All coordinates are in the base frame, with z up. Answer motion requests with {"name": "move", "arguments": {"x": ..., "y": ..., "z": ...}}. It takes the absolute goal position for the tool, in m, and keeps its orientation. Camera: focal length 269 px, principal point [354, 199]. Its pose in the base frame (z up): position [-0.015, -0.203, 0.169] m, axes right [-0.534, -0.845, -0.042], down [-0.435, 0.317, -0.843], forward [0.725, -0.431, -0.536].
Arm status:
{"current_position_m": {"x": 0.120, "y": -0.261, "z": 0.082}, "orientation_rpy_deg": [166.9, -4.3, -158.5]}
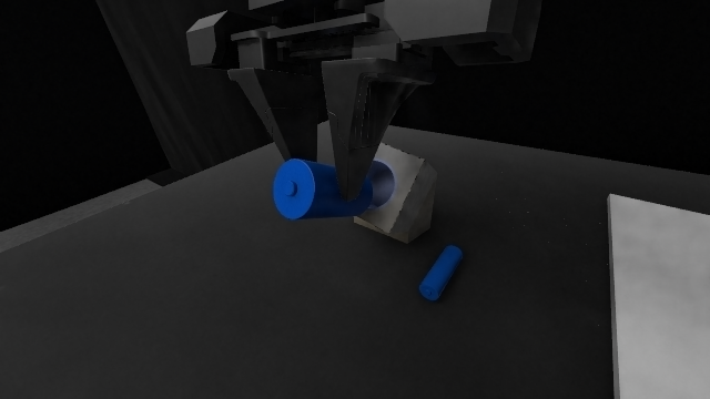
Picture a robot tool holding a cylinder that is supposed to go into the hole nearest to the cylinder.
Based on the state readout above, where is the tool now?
{"x": 0.120, "y": -0.261, "z": 0.082}
